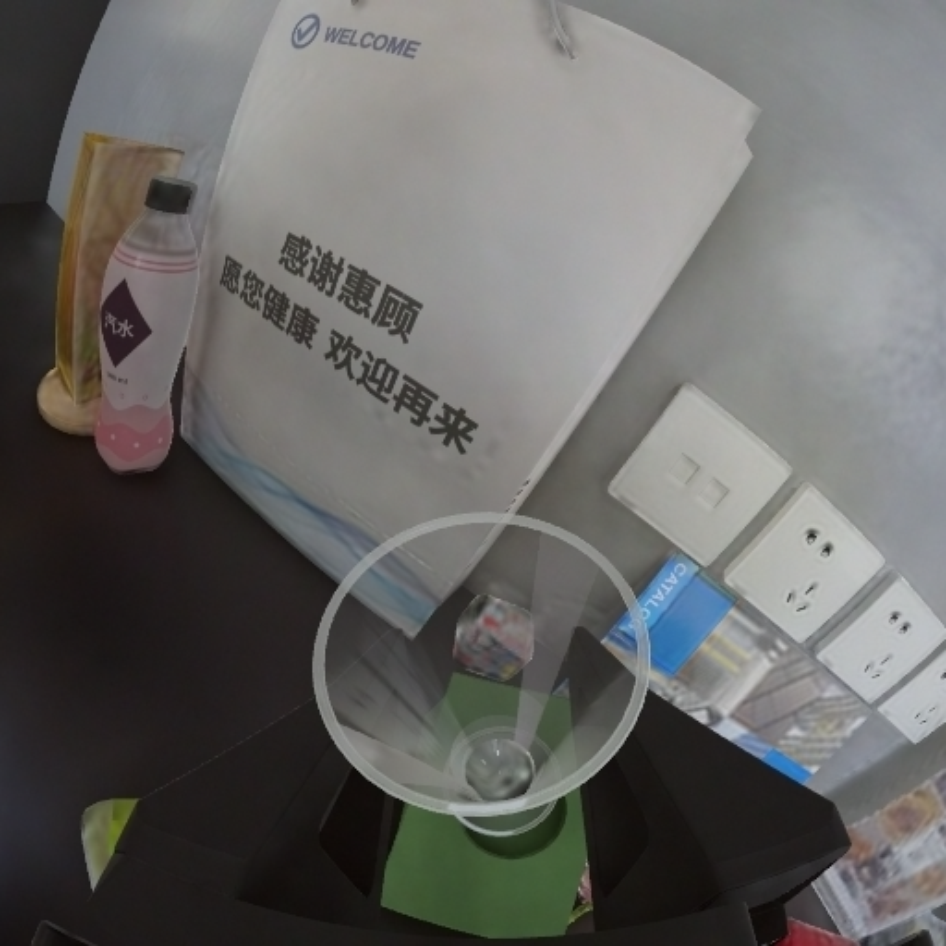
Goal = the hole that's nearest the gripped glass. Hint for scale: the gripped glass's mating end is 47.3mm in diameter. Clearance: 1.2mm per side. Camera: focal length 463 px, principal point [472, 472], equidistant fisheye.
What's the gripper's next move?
Swing the gripped glass's back end 4° toward the bottom of the picture, pivoting on its leading end. Move the gripped glass 4.9 mm to the right and 12.4 mm toward the bottom of the picture. Then guide it straight in.
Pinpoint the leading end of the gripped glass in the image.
[501, 780]
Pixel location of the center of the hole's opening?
[512, 809]
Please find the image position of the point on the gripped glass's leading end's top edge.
[500, 727]
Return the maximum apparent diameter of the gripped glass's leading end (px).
119 px
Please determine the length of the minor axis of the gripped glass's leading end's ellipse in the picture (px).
108 px
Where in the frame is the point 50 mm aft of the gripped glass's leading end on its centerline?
[497, 759]
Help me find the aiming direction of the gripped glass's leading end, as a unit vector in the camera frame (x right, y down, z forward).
[0.08, 0.72, 0.69]
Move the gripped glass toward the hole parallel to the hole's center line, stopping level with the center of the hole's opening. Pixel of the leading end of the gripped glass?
[501, 785]
